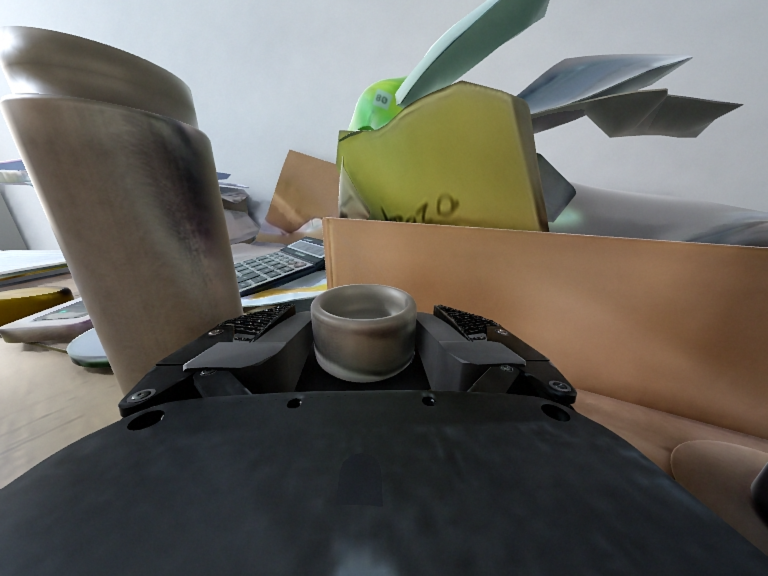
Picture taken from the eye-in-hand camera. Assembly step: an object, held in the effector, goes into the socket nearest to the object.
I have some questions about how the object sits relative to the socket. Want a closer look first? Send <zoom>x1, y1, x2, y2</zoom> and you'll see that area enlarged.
<zoom>270, 270, 440, 440</zoom>
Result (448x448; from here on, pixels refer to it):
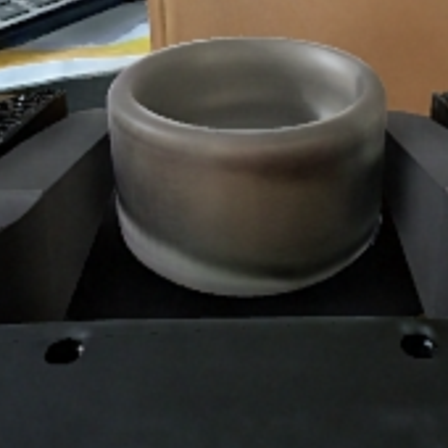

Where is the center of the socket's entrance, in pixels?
(255, 208)

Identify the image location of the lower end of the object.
(251, 214)

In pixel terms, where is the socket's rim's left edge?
(128, 211)

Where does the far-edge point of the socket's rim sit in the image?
(254, 148)

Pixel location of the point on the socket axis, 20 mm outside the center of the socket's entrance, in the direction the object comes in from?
(255, 136)

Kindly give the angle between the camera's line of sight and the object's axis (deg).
56

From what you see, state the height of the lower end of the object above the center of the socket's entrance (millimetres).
2

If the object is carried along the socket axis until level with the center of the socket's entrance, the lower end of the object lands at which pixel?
(251, 219)

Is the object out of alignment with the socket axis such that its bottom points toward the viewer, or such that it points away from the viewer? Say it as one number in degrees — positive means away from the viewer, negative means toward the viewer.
0

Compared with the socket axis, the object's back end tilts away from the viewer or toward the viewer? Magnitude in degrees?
0°

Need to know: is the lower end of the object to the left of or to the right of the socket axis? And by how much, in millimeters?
1 mm left

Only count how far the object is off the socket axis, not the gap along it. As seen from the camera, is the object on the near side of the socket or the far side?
near
